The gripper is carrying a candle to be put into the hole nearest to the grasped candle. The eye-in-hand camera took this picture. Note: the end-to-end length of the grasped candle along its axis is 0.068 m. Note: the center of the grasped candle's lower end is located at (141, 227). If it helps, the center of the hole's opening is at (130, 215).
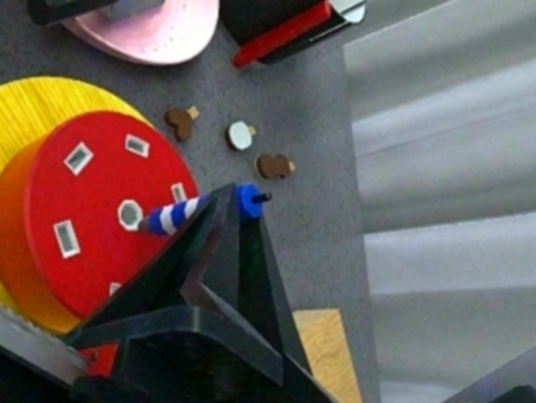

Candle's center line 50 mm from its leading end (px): (229, 206)
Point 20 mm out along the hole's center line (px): (159, 207)
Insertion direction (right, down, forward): [-0.69, 0.25, 0.68]
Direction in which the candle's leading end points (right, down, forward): [-0.70, 0.24, 0.68]
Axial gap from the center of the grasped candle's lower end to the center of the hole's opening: 8.7 mm
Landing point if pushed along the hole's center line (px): (129, 230)
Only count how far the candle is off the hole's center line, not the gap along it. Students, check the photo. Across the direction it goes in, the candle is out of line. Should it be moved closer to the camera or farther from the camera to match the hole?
Farther
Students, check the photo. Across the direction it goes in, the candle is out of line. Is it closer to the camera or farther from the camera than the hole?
Closer
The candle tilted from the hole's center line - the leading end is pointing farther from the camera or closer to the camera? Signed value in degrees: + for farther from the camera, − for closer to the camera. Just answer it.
0
